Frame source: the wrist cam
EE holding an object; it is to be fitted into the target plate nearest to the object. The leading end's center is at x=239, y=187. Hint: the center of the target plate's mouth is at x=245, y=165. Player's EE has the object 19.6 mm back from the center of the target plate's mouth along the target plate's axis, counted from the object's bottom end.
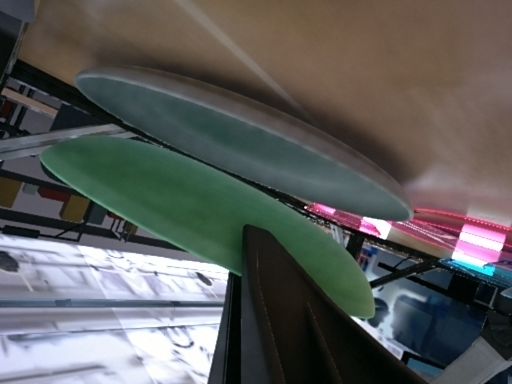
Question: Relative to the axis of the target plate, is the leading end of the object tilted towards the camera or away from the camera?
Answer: away
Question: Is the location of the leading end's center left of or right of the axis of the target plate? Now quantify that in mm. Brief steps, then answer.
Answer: Leading end at x=239, y=187, target plate at x=245, y=165
Gap along the axis ≈ 19.6 mm
Pushed straight in, it lands at x=248, y=165
Its miss has a component of 2.4 px right
Scale that way ≈ 1.17 px/mm
Offset = 2.4 / 1.17 = 2.1 mm
Final answer: right, 2.1 mm
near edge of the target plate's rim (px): x=259, y=127
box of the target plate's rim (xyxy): [77, 78, 408, 221]
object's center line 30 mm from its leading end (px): x=223, y=219
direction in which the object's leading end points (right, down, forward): [0.44, -0.89, 0.08]
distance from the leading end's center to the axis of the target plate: 6.4 mm
